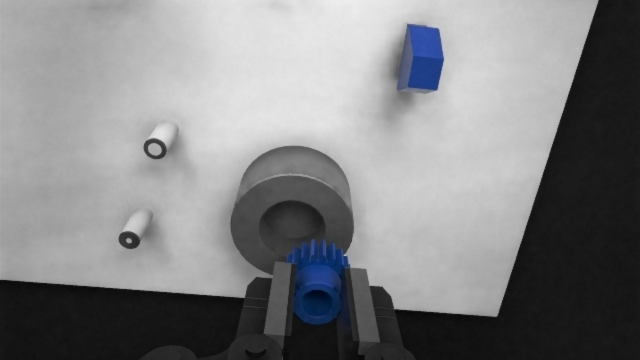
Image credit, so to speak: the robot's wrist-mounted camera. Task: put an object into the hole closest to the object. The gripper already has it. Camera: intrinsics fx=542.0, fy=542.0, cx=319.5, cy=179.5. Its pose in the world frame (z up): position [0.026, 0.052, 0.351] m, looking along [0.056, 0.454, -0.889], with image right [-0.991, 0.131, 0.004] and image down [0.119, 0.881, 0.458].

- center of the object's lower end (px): (316, 268)
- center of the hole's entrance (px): (292, 229)
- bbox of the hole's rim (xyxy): [258, 200, 325, 257]
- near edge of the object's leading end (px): (318, 239)
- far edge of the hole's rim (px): (291, 257)
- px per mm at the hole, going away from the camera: 2.4
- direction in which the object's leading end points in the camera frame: [-0.01, -0.36, 0.93]
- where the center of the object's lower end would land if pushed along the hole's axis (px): (317, 246)
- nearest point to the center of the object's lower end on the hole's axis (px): (290, 250)
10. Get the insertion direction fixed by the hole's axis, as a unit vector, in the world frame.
[0.00, 0.00, -1.00]
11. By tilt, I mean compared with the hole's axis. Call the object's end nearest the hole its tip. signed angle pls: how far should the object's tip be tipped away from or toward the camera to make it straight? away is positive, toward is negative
-6°
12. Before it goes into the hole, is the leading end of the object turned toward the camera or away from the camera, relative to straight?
away
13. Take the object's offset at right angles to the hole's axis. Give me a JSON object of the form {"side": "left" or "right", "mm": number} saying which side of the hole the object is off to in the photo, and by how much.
{"side": "right", "mm": 9.0}
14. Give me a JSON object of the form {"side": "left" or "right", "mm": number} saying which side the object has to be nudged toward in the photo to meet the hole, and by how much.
{"side": "left", "mm": 9.0}
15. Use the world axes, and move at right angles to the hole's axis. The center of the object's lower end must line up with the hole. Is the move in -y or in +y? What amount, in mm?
-y, 8.5 mm
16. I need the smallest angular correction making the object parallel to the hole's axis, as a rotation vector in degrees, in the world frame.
[-6, 1, 0]
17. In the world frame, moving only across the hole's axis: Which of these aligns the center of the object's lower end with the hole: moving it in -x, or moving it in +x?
+x
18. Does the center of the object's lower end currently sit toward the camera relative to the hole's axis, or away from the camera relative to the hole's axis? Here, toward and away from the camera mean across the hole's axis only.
away
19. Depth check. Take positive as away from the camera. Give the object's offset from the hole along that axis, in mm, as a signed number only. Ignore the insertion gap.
+7.0
